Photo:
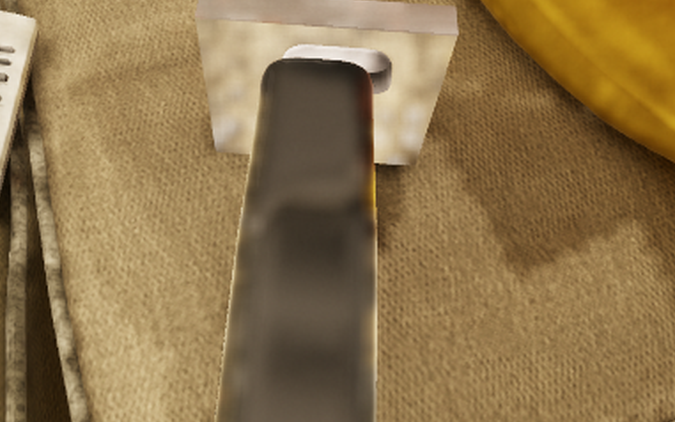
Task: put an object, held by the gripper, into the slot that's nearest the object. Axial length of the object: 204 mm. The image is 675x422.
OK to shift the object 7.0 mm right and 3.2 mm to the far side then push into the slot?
Not yet. Tilt the object's tail end 4° to the near side, pivoting on its leading end. Then make that move, and slide it straight in.
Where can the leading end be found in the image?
(317, 73)
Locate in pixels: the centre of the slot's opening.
(336, 71)
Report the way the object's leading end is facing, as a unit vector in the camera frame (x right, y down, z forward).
[0.06, -0.93, 0.35]
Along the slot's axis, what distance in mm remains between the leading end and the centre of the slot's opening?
5.4 mm
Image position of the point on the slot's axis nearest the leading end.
(335, 81)
